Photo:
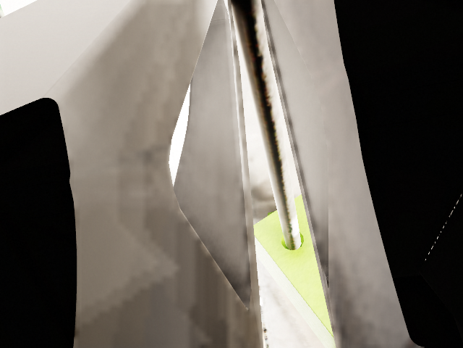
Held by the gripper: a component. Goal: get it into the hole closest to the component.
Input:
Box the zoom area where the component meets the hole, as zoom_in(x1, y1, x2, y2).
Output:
zoom_in(240, 200, 340, 300)
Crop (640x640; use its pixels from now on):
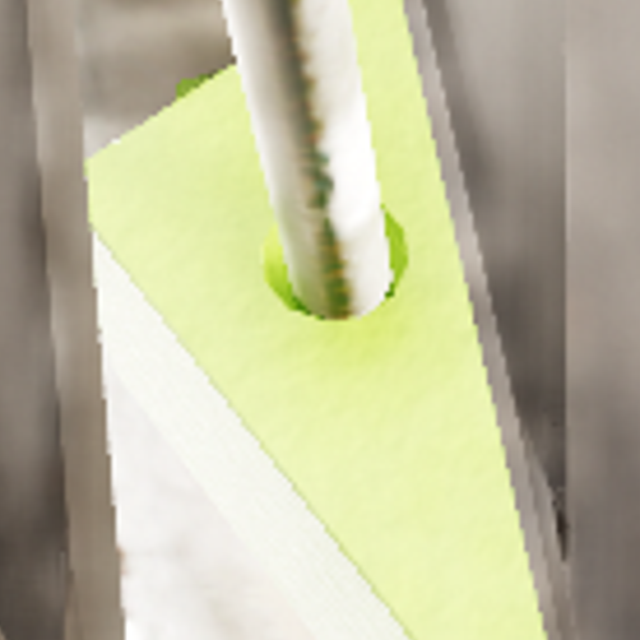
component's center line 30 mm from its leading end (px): (303, 83)
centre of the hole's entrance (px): (334, 255)
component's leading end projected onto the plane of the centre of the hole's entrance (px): (344, 296)
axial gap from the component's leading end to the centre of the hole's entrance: 3.4 mm
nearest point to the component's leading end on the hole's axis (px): (330, 231)
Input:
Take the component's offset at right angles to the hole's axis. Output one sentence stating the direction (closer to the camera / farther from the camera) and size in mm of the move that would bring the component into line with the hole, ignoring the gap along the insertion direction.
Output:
Move it 3.4 mm farther from the camera.
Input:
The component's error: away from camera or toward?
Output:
Toward the camera.
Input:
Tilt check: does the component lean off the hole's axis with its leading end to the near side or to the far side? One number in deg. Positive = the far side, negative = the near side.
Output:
+6
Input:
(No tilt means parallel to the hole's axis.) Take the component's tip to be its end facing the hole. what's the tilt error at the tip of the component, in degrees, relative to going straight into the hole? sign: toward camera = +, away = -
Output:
-6°
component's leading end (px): (341, 273)
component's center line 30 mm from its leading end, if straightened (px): (302, 39)
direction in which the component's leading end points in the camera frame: [0.20, 0.52, 0.83]
